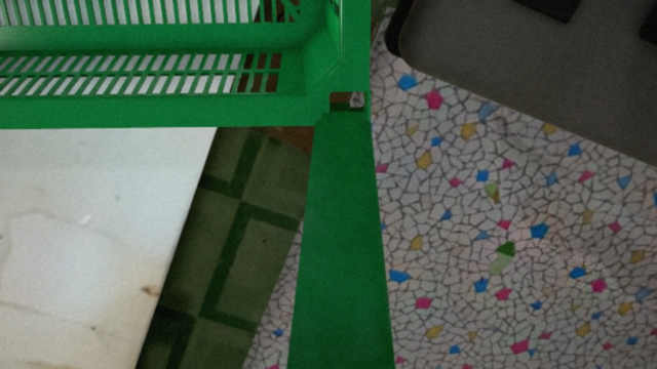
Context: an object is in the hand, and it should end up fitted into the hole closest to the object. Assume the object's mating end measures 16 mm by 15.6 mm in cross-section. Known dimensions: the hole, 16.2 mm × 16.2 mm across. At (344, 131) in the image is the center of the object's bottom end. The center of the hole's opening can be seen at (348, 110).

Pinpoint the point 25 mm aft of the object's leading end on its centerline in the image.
(343, 160)
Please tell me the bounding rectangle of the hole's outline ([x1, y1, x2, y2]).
[328, 91, 367, 128]
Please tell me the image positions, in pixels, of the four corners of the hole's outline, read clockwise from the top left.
(328, 92), (367, 91), (367, 127), (329, 128)
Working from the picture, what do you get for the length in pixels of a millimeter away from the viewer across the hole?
2.2
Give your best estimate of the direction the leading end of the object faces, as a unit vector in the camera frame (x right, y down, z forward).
[0.02, -0.46, 0.89]
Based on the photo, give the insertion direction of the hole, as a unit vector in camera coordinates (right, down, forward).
[0.01, -0.45, 0.89]
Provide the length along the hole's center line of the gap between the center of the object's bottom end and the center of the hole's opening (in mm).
35.2
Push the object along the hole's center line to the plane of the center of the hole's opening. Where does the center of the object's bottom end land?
(342, 100)
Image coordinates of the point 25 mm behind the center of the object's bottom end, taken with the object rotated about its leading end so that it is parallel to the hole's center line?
(345, 160)
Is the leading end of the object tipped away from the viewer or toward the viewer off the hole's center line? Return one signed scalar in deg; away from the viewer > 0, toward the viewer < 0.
-0.4
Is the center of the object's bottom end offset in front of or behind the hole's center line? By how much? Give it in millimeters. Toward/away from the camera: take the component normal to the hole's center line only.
4.6 mm in front
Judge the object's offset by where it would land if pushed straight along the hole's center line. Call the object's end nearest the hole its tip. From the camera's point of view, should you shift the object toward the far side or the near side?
The far side
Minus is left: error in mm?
-2.2 mm
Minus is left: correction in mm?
2.2 mm
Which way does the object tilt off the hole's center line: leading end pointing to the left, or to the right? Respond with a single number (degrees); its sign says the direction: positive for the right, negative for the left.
+1.1
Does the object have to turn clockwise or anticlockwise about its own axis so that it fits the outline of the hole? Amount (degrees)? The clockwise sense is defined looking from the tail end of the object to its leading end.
1.2° clockwise
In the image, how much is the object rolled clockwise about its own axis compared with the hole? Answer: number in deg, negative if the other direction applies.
-1.2
